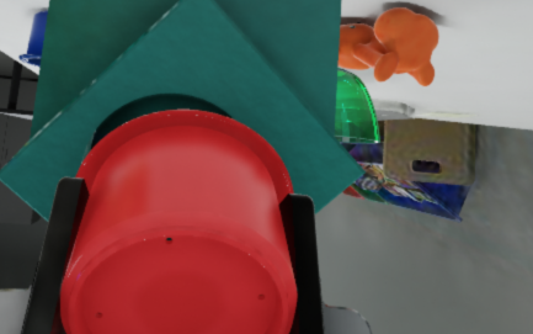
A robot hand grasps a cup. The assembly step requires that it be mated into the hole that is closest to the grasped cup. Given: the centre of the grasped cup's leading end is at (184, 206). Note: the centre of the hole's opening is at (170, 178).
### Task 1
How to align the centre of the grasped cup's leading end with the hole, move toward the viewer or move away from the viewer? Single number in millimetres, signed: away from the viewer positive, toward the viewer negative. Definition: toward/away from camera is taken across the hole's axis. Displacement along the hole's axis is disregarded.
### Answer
10.5

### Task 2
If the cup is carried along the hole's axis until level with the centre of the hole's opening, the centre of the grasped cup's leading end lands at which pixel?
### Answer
(184, 155)

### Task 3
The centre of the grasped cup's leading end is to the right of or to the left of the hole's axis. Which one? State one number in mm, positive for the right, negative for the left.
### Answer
5.4

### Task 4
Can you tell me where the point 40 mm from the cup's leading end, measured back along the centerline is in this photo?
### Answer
(180, 306)

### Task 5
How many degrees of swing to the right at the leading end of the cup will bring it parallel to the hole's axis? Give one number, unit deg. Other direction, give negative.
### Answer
-1

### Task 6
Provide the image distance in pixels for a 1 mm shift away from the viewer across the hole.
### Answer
2.2

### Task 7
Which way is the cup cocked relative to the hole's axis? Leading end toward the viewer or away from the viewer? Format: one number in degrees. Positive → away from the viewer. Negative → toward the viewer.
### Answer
-9

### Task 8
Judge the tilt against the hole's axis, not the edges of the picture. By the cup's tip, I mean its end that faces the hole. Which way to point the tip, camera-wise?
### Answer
Away from the camera.

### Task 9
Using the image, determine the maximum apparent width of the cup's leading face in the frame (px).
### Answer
217 px

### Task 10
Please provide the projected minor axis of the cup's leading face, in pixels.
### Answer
181 px

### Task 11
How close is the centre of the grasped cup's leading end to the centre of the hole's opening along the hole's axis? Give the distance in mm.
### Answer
44.6 mm

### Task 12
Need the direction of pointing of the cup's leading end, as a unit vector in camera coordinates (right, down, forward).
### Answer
[-0.05, -0.37, 0.93]

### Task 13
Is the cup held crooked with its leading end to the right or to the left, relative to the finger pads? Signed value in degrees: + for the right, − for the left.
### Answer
0
